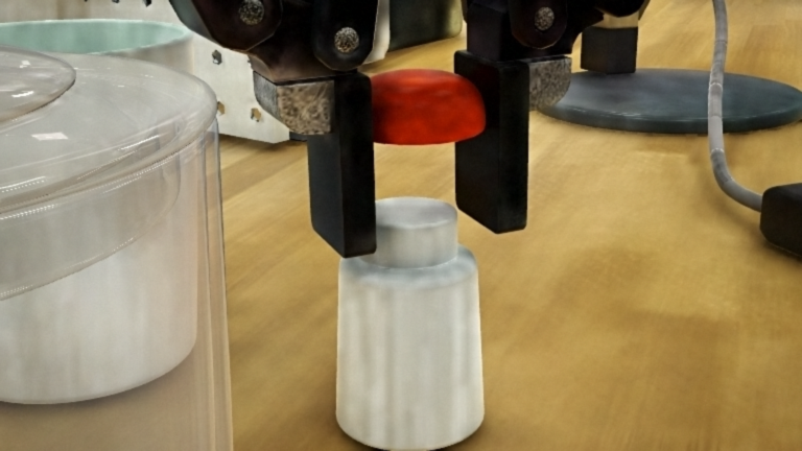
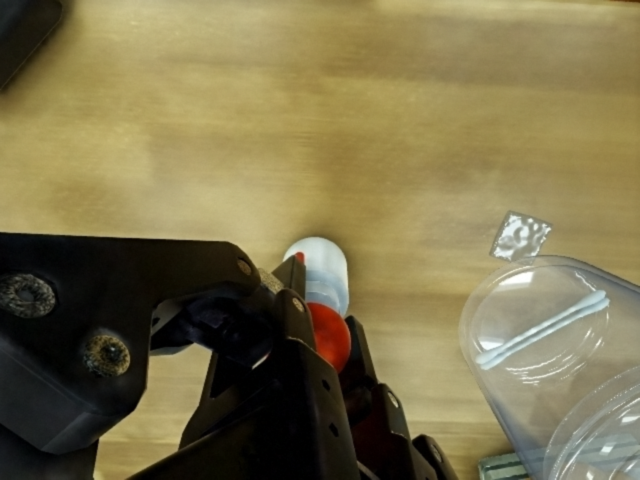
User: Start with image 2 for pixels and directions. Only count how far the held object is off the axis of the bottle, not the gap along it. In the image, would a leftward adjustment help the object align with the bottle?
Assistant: No
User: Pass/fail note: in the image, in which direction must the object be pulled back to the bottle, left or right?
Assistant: Right
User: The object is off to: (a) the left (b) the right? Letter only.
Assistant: a
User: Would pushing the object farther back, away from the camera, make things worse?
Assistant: No
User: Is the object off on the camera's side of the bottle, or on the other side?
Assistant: the camera's side
